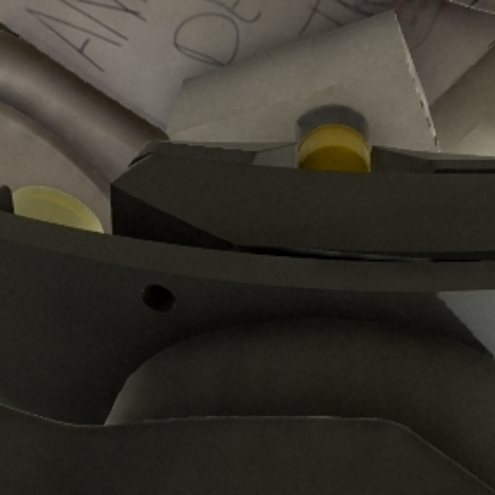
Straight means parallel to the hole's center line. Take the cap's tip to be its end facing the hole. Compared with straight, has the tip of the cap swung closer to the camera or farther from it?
farther
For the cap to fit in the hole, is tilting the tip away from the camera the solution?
No
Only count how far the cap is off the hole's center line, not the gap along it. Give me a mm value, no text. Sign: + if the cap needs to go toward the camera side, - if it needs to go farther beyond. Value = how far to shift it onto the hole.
4
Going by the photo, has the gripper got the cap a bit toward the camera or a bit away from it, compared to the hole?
A bit away from the camera, 4 mm.
